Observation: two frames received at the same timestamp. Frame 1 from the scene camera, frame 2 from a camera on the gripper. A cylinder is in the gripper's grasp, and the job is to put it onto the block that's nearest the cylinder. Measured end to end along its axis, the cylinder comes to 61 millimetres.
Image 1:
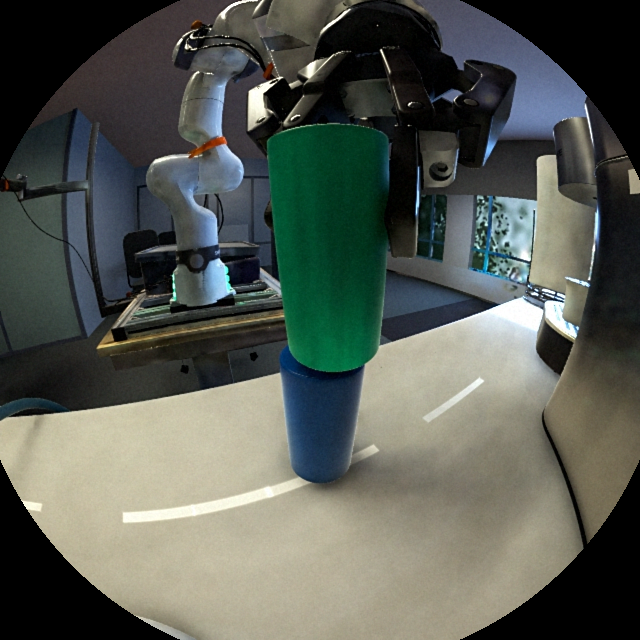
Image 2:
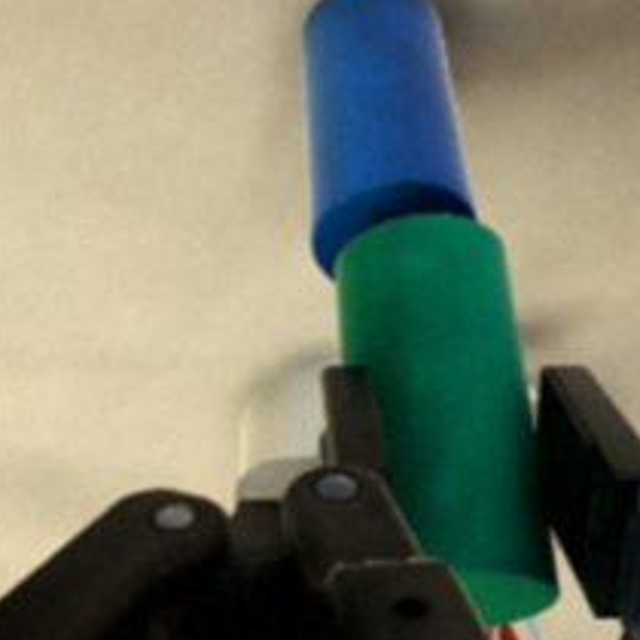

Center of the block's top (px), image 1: x=322, y=354
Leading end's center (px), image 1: x=334, y=341
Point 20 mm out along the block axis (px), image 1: x=323, y=297
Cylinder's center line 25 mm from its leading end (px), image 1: x=332, y=268
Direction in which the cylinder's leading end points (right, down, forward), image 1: [0.05, 0.86, 0.51]
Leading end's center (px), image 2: x=419, y=263
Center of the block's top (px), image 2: x=395, y=243
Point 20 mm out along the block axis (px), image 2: x=405, y=329
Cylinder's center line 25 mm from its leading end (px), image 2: x=433, y=390
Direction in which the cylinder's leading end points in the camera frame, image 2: [-0.03, -0.88, 0.48]
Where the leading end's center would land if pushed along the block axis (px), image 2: x=416, y=241
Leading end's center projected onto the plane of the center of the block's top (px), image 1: x=333, y=355
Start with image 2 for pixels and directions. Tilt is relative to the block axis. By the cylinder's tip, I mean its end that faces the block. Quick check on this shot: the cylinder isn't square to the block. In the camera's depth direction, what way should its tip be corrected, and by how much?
Away from the camera, 10°
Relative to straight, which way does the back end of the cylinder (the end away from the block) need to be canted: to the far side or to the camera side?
Camera side
